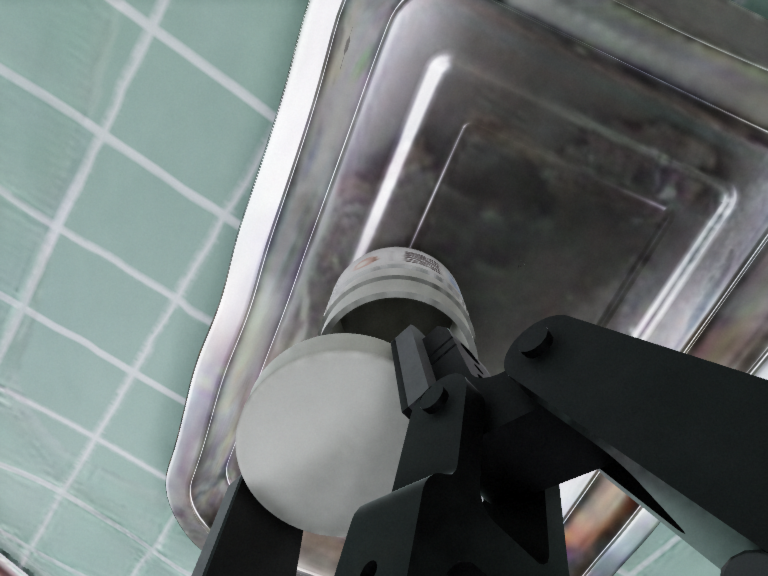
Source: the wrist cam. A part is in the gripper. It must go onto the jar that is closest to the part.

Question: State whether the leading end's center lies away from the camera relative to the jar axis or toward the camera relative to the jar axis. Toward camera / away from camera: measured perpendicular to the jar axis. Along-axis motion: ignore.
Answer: away
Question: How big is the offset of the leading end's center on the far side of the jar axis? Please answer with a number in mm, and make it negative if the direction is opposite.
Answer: 14
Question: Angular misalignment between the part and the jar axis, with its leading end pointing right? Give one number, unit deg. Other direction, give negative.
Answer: -4
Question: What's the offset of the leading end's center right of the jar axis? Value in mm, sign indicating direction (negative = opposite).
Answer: -12
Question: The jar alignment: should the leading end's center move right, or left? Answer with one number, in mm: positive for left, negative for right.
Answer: -12
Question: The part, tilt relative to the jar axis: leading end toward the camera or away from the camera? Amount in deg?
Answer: away, 4 degrees
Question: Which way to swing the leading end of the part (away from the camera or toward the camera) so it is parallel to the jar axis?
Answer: toward
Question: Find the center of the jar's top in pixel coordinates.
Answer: (395, 368)
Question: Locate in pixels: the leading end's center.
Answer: (345, 424)
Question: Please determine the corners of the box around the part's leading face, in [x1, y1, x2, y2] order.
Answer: [246, 333, 442, 506]
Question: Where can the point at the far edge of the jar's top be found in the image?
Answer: (387, 437)
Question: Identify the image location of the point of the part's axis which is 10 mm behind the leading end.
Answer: (343, 446)
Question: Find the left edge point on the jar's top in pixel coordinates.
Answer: (313, 360)
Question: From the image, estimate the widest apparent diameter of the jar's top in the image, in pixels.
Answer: 163 px
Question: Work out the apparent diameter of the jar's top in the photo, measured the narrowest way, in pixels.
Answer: 144 px
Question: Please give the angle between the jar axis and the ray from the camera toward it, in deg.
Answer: 29 degrees
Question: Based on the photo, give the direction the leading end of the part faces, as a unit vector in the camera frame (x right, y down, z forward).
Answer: [-0.04, -0.27, 0.96]
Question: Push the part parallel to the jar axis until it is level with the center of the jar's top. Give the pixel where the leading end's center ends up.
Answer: (348, 406)
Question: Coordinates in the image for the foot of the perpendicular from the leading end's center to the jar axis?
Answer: (395, 385)
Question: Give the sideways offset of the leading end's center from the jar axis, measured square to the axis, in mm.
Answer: 19 mm
